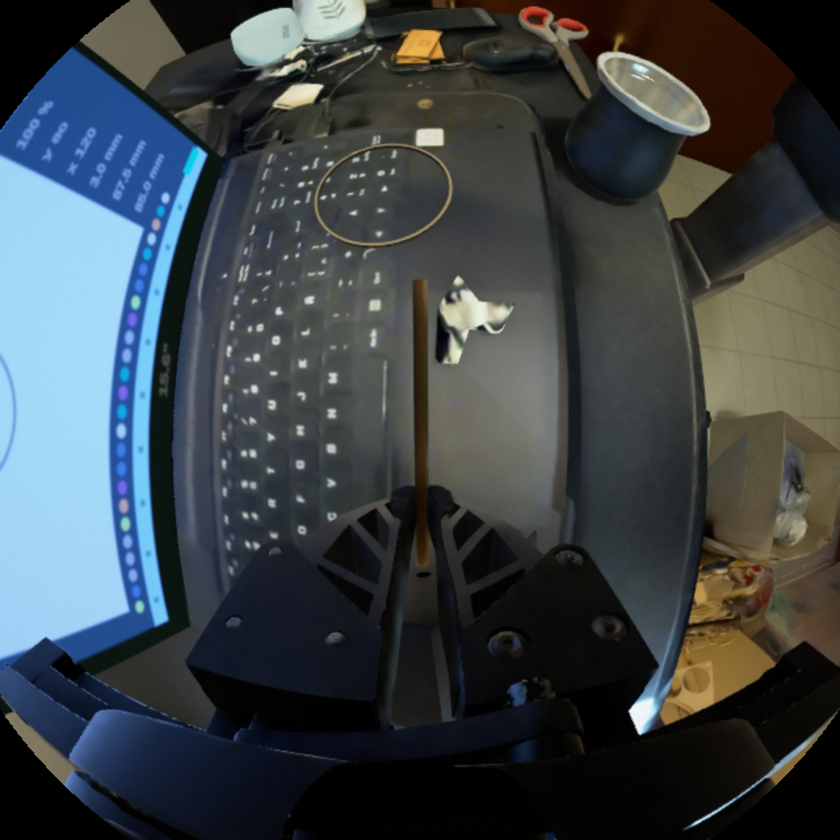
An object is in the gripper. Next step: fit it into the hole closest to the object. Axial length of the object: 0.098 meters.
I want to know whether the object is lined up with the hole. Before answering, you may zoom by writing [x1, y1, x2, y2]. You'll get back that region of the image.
[340, 470, 480, 610]
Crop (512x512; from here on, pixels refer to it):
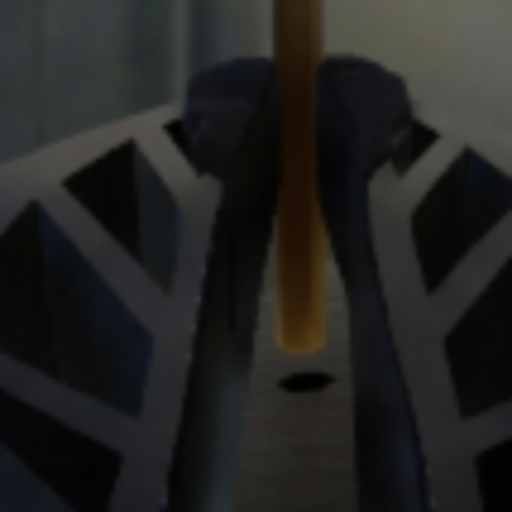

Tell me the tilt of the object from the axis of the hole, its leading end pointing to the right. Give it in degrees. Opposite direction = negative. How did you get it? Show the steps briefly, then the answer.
Leading end at (300, 343)
30 mm back along its center line: (298, 64)
If it were straight, that would be at (265, 52)
The difference has a component of 30.5 px to the right
At about 10.63 px/mm, that's 30.5 / 10.63 = 2.9 mm
Its rear end leans asin(2.9 / 30) = 6° that way, so its leading end points to the left
Answer: -6

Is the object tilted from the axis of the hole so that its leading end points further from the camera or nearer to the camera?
further

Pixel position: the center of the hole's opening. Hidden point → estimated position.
(306, 381)

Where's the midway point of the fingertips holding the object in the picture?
(299, 134)

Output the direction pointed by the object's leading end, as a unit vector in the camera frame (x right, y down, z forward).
[0.01, 0.99, 0.14]

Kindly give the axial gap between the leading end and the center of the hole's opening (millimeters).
3.5 mm

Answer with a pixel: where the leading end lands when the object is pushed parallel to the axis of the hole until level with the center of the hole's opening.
(304, 374)
